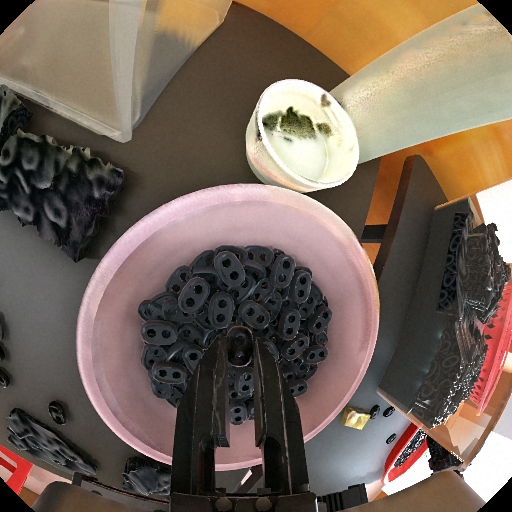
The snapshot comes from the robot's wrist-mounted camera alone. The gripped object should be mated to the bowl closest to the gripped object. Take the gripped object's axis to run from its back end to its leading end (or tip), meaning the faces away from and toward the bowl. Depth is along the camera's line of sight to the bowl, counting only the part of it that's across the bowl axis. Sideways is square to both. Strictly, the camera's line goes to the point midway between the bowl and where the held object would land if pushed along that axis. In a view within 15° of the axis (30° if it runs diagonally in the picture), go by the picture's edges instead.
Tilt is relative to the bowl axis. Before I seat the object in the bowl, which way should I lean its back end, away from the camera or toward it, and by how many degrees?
Away from the camera, by 9 degrees.
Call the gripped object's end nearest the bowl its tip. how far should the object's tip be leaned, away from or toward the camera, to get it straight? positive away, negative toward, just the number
-9°
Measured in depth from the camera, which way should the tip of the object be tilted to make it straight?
Toward the camera
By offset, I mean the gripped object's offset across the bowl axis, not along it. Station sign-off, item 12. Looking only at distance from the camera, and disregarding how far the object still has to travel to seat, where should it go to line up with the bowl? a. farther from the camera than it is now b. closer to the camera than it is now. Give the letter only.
a
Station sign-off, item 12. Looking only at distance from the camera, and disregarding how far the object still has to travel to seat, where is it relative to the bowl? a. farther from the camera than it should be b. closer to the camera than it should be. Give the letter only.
b
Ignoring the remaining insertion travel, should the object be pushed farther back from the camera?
Yes.
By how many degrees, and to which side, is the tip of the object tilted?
14° to the right
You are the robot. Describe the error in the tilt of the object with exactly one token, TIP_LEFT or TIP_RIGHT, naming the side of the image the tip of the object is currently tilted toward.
TIP_RIGHT
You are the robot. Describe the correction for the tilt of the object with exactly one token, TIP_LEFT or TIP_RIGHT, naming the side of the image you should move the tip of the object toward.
TIP_LEFT
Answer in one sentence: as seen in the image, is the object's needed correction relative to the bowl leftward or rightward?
Its needed correction is rightward.
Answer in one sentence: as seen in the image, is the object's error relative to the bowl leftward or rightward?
Its error is leftward.
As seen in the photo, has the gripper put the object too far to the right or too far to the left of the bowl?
It has put it too far to the left.
